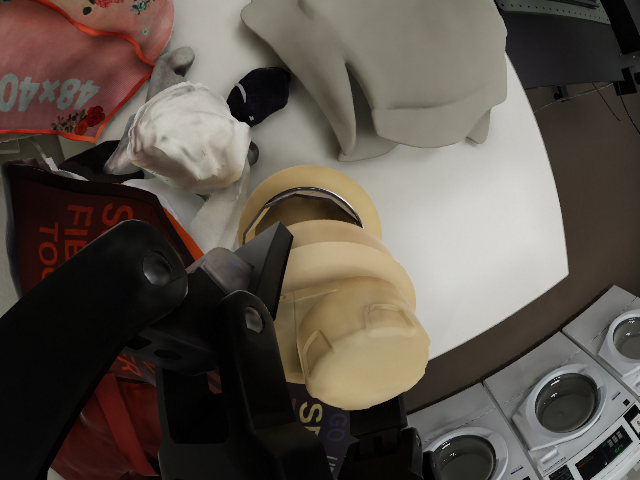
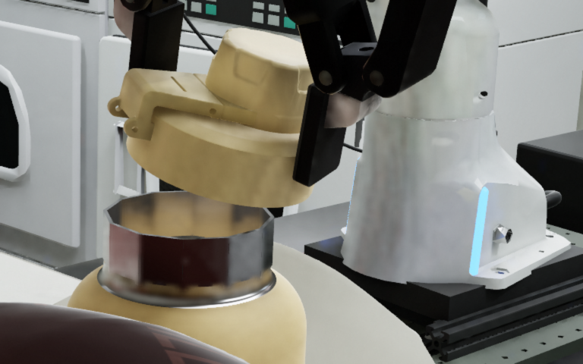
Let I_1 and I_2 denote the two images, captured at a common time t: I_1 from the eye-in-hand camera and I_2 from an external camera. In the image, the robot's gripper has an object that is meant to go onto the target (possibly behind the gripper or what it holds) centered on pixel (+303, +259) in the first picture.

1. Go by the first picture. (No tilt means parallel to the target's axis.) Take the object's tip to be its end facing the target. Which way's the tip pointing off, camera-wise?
Toward the camera.
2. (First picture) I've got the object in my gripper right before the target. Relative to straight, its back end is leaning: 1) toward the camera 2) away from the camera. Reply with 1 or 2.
2
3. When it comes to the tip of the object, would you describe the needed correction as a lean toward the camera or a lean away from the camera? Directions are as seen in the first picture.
Away
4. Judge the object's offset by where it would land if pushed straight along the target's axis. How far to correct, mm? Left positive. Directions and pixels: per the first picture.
9.1 mm
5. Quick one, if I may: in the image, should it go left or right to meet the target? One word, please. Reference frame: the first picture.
left
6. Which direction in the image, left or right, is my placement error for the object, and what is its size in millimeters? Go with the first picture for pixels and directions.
Right, 9.1 mm
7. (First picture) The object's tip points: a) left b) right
a
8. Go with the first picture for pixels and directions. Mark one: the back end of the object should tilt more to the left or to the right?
left
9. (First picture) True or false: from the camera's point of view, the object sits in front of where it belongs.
False
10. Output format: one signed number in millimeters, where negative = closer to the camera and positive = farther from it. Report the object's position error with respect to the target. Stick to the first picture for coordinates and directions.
8.3
